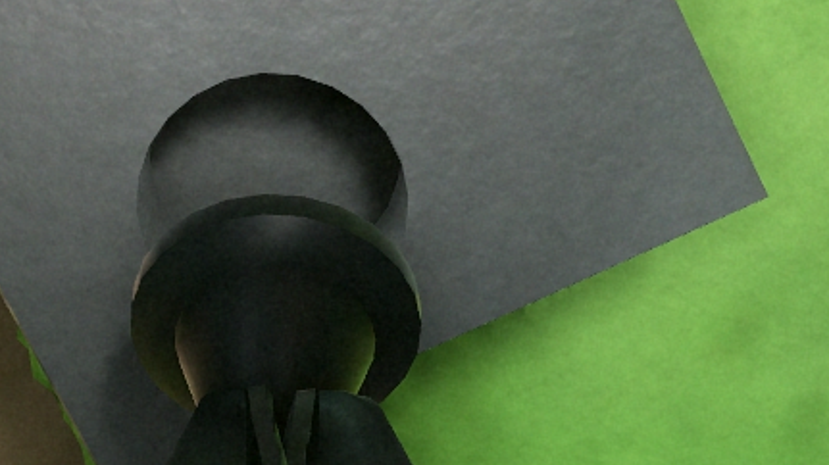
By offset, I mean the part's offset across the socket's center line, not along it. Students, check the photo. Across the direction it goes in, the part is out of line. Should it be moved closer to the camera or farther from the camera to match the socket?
Farther
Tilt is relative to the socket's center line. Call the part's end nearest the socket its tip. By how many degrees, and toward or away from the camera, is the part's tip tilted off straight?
19 degrees, toward the camera.
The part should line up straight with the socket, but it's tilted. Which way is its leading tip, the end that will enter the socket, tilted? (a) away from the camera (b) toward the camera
b
